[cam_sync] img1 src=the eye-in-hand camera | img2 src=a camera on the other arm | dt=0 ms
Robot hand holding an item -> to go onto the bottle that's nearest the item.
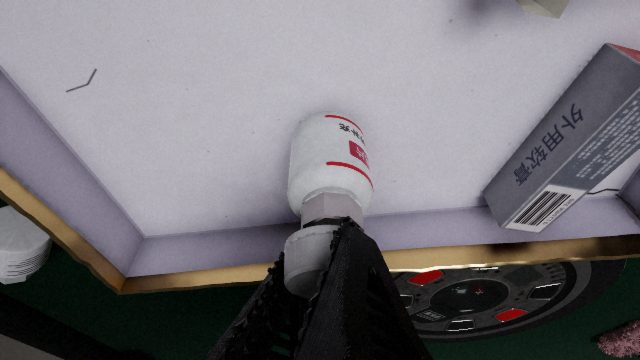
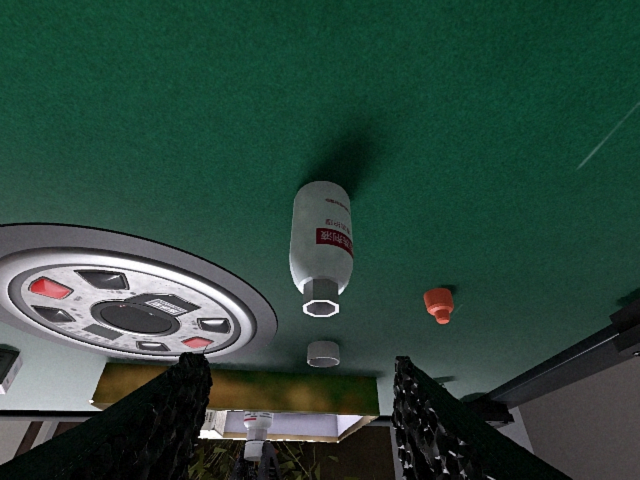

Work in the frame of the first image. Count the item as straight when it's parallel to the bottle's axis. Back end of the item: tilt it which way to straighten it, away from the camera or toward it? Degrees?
Toward the camera, 6°
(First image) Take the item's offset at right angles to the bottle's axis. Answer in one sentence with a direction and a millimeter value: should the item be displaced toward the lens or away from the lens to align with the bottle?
It should be displaced 1.8 mm toward the lens.
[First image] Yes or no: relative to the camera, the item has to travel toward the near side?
Yes
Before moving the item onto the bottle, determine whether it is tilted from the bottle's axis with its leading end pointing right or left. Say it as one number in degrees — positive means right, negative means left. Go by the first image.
-1
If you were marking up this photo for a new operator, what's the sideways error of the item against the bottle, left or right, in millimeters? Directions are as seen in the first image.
Left, 2.6 mm
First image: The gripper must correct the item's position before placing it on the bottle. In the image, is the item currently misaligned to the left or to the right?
To the left
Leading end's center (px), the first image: [325, 245]
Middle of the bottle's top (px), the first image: [331, 235]
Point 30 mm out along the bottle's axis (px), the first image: [335, 315]
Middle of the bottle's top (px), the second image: [256, 440]
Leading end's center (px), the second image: [258, 443]
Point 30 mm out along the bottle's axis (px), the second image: [252, 471]
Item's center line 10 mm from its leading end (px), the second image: [257, 453]
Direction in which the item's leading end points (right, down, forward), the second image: [-0.01, -0.71, 0.70]
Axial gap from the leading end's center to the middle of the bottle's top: 3.2 mm
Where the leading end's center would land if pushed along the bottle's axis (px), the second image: [258, 440]
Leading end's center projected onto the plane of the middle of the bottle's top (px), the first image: [325, 238]
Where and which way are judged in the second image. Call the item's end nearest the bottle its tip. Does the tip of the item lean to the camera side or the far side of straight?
It leans to the far side, by 6°.
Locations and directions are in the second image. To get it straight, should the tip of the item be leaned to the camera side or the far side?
Lean it 6° to the camera side.
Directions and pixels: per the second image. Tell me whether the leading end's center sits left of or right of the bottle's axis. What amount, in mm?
2.8 mm right
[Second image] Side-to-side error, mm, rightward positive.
2.8 mm
